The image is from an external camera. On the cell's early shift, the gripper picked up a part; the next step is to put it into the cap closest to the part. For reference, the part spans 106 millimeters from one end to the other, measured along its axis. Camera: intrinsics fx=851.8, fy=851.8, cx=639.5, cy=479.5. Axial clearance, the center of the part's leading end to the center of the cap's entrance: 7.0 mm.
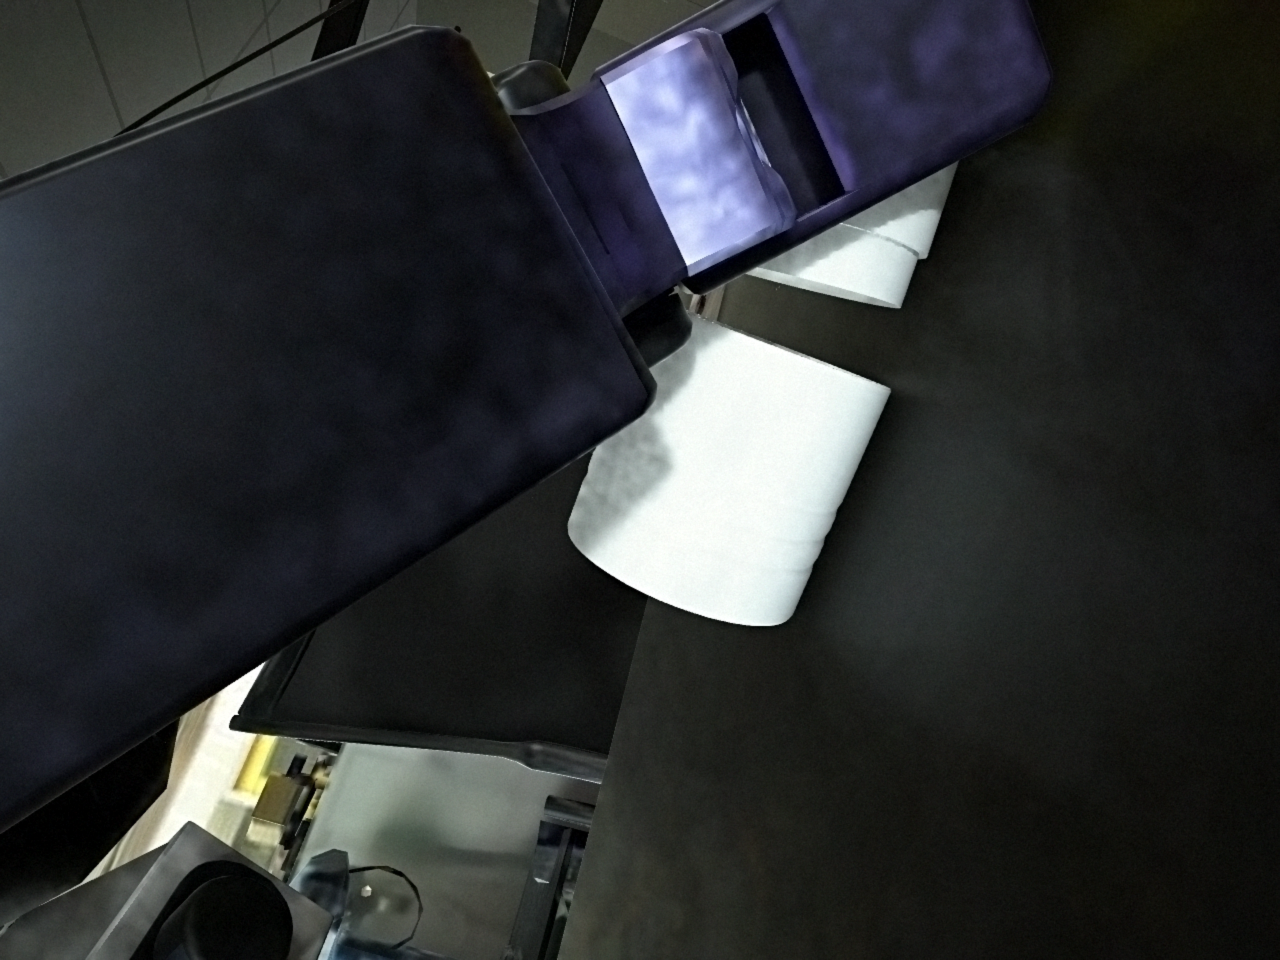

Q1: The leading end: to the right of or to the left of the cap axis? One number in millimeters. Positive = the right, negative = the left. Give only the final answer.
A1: 0

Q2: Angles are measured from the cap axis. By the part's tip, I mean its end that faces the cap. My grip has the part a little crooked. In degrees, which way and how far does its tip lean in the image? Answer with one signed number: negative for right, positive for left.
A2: -6°

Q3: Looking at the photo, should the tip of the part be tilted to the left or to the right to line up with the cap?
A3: To the left.

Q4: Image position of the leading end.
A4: (794, 286)

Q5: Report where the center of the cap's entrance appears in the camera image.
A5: (768, 342)

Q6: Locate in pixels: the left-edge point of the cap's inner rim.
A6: (658, 300)

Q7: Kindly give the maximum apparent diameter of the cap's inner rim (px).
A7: 238

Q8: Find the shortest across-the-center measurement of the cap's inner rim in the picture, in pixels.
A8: 4

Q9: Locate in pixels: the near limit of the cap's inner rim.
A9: (768, 344)

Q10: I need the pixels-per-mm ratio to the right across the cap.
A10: 8.5

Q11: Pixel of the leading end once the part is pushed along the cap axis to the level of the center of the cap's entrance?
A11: (771, 343)

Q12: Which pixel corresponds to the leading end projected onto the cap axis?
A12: (791, 285)
